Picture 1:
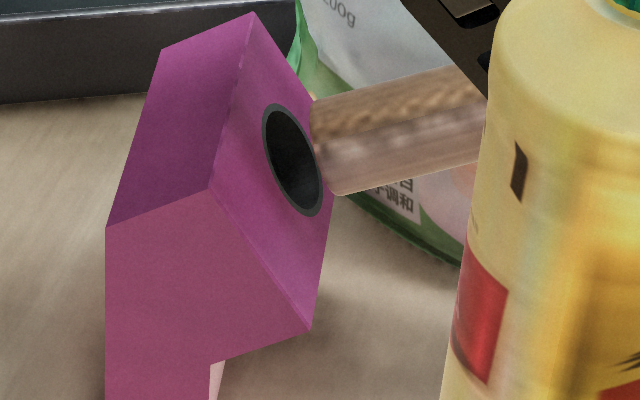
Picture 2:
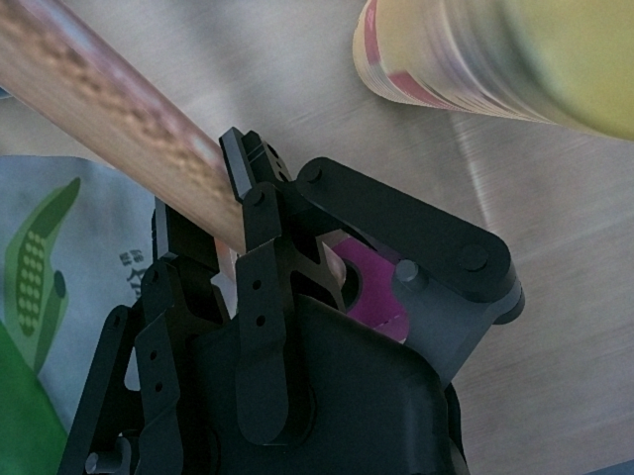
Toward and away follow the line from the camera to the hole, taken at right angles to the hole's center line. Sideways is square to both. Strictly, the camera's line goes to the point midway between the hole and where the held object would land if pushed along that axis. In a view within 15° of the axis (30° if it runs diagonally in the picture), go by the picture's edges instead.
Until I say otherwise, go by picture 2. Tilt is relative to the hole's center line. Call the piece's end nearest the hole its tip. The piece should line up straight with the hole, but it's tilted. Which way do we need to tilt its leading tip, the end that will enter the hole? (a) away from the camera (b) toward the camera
a
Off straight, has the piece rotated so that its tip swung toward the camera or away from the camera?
Toward the camera
